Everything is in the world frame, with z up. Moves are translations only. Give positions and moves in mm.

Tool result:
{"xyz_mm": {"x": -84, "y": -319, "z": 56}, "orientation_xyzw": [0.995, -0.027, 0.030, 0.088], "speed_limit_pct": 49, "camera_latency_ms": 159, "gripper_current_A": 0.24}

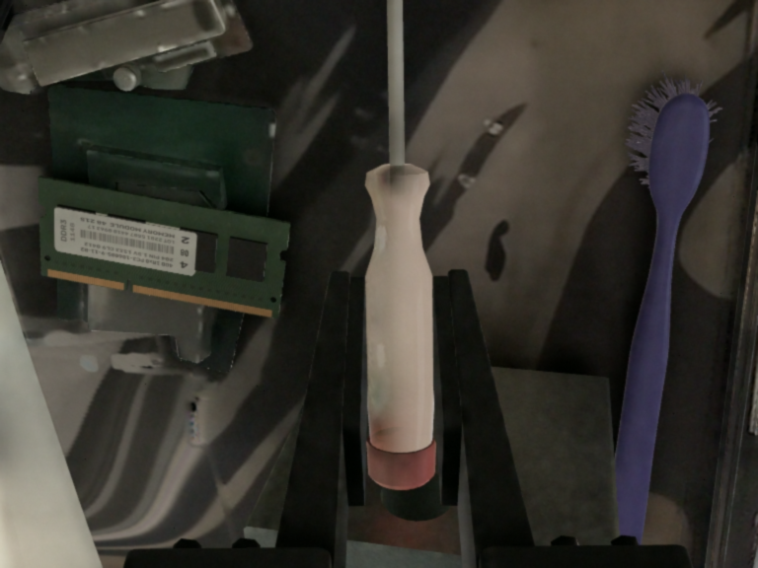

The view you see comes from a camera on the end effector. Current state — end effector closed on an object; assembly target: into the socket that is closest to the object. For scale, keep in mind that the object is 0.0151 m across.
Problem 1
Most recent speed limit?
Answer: 49%
